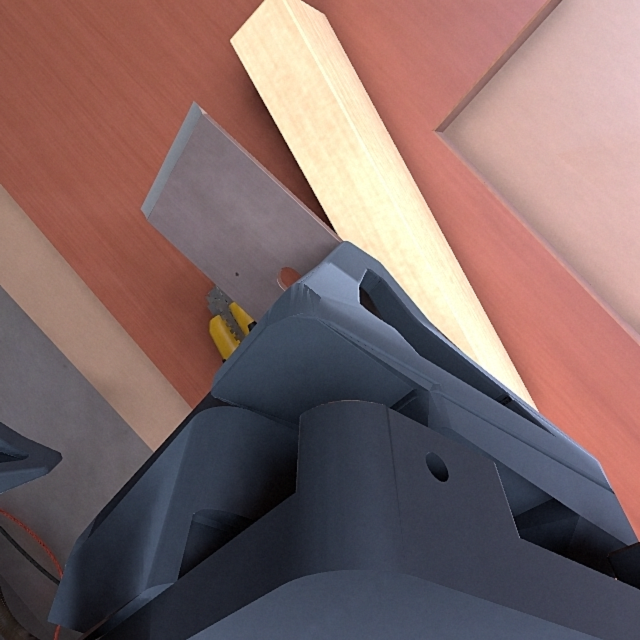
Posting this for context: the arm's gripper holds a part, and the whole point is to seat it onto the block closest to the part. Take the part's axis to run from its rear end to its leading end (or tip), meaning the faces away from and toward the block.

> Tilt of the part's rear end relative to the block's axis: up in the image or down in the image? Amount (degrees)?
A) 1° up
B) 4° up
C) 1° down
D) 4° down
D

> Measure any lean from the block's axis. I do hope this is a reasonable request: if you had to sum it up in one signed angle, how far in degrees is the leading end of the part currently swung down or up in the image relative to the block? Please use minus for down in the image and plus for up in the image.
+4°

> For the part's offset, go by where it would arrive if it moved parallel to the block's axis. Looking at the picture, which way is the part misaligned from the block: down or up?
Up

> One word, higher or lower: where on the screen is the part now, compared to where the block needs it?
higher
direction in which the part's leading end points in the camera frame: [0.35, -0.39, 0.85]

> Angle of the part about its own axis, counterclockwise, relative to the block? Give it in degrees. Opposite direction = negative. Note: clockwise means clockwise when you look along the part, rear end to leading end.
+16

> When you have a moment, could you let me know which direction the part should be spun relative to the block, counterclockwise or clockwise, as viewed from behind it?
Clockwise

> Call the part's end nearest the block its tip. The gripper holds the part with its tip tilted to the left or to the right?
The tip is tilted to the left.

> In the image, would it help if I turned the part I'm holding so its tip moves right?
Yes
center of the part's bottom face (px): (354, 335)
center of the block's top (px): (421, 321)
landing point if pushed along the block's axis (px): (389, 303)
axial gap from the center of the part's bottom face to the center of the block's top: 36 mm
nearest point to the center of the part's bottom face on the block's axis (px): (392, 358)
